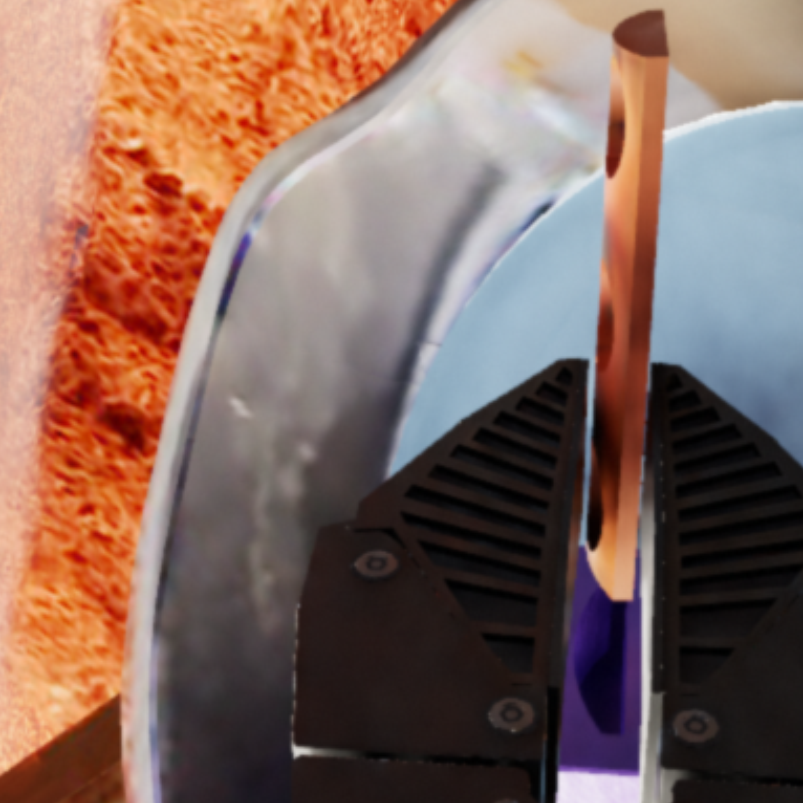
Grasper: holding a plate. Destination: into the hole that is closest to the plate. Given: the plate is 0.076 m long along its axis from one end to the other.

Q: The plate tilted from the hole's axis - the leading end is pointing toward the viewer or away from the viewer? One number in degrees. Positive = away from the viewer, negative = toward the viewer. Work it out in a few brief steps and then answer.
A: Leading end at (609,537)
50 mm back along its center line: (624,218)
If it were straight, that would be at (628,243)
The difference has a component of 28.9 px away from the viewer
At about 3.35 px/mm, that's 28.9 / 3.35 = 8.6 mm
Its tail end leans asin(8.6 / 50) = 10° that way, so its leading end points toward the viewer
=> -10
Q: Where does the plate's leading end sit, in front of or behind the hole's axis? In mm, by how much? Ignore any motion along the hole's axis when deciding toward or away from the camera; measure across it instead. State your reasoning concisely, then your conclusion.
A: Leading end at (609,537), hole at (600,646)
Gap along the axis ≈ 24.9 mm
Pushed straight in, it lands at (602,657)
Its miss has a component of 11.0 px toward the viewer
Scale that way ≈ 4.46 px/mm
Offset = 11.0 / 4.46 = 2.5 mm
=> 2.5 mm in front
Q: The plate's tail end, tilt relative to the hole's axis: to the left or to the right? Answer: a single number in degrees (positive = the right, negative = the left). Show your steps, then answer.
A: Leading end at (609,537)
50 mm back along its center line: (624,218)
If it were straight, that would be at (628,243)
The difference has a component of 4.8 px to the left
At about 7.43 px/mm, that's 4.8 / 7.43 = 0.6 mm
Its tail end leans asin(0.6 / 50) = 1° that way, so its leading end points to the right
=> -1
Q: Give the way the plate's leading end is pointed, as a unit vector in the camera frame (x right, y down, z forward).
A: [-0.03, 0.93, 0.36]
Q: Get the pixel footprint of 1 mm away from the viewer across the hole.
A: 4.4
